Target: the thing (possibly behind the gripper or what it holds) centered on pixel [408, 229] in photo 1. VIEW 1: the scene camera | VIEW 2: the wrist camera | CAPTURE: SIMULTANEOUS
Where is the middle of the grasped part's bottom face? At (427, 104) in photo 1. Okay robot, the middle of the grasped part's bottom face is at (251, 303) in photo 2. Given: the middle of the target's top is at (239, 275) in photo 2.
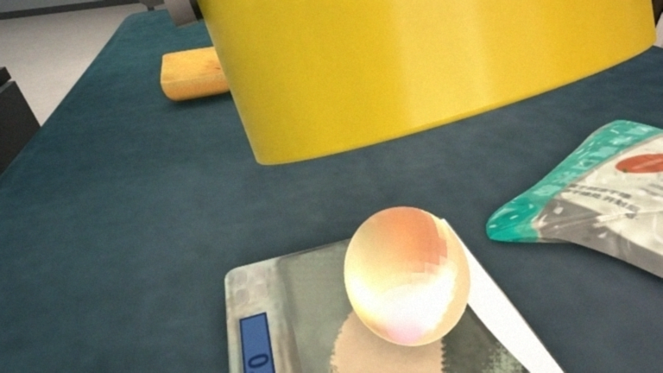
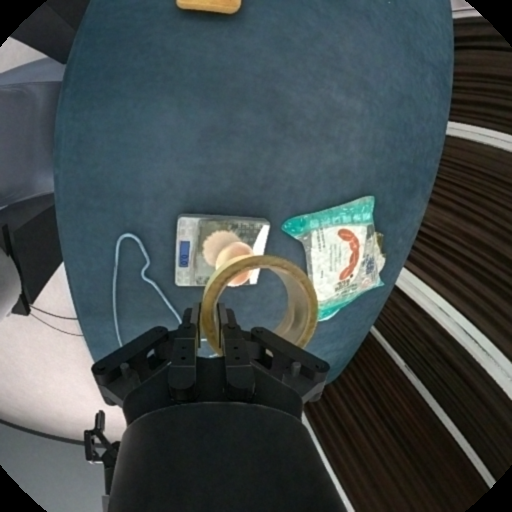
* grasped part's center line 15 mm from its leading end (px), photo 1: (413, 52)
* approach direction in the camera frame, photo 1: [0.06, 0.81, 0.59]
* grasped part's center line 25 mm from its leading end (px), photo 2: (256, 308)
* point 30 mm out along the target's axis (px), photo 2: (245, 289)
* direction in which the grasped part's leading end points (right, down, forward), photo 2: [-0.21, -0.02, 0.98]
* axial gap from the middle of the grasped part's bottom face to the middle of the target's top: 50.7 mm
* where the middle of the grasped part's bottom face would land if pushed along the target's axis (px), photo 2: (240, 277)
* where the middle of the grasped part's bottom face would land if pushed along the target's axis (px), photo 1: (415, 233)
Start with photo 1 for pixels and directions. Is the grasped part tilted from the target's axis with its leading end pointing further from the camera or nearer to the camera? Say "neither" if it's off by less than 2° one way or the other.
nearer
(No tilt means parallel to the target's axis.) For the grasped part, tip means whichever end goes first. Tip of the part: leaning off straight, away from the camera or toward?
Toward
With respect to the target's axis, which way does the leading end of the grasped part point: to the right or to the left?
right
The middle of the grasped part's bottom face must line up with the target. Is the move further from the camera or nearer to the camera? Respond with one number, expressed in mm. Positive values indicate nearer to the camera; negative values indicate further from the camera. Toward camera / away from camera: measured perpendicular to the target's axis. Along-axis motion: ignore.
-2.1
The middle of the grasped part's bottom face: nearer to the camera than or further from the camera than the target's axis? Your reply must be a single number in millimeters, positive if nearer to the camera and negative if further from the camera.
2.1
